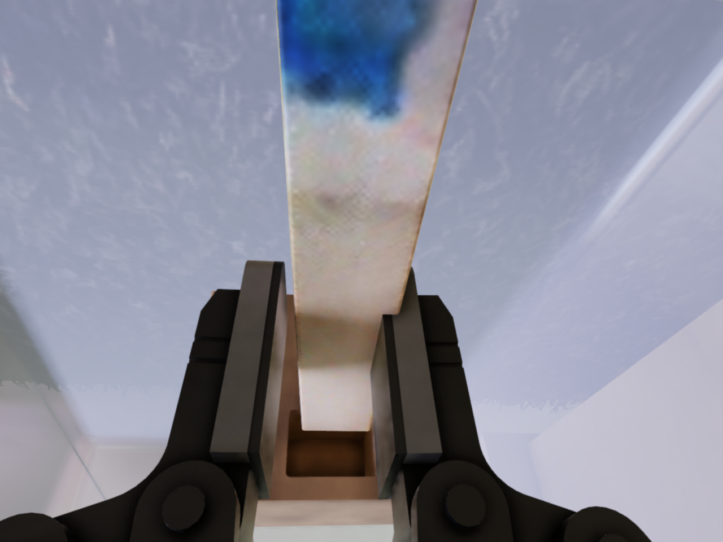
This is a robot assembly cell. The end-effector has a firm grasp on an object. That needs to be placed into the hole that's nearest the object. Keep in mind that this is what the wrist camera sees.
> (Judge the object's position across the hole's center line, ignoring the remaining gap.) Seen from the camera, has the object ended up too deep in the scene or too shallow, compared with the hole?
Too deep
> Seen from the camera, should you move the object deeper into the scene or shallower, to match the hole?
Shallower
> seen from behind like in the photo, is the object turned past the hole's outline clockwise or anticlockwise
clockwise
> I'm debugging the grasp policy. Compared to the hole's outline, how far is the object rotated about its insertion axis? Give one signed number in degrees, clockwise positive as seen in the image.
2°
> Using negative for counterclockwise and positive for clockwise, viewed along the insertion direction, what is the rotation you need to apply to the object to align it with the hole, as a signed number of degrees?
-2°
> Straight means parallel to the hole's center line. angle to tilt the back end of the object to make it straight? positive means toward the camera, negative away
-2°
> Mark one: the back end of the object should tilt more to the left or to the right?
right
